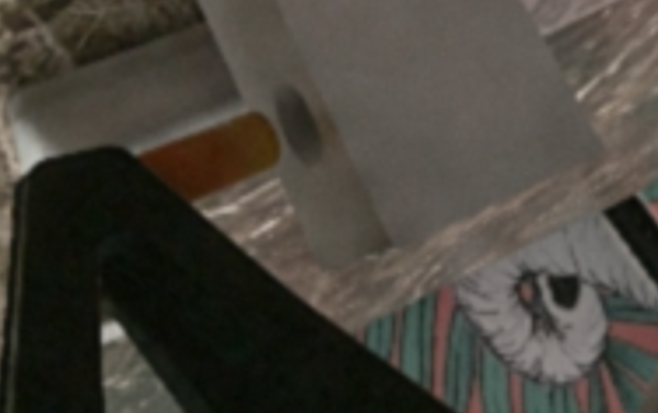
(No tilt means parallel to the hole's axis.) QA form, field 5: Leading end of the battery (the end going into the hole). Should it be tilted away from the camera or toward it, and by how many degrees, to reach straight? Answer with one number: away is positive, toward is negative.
-14°
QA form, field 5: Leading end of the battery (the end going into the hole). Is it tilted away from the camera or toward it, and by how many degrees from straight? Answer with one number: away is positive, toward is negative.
14°
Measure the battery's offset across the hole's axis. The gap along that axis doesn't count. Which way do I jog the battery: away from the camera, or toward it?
toward
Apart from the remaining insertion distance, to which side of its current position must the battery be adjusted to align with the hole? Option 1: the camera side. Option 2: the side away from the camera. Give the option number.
1
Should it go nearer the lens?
Yes
